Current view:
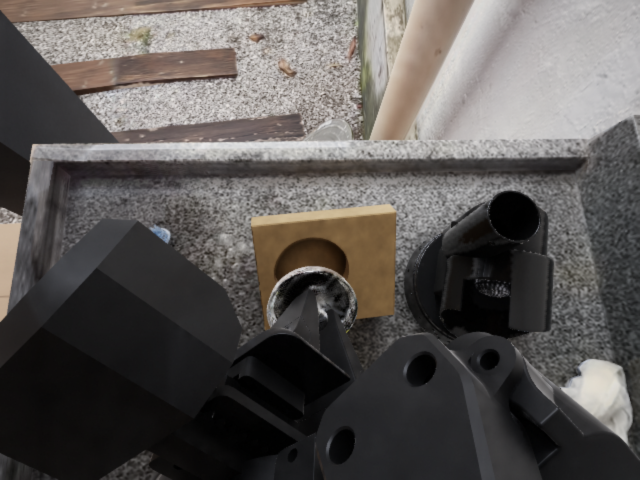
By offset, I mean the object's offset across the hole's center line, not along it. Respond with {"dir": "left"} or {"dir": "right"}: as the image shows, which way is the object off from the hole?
{"dir": "left"}
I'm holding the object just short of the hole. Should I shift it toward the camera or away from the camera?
I should shift it away from the camera.
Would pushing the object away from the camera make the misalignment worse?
No
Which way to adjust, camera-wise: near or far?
Far.
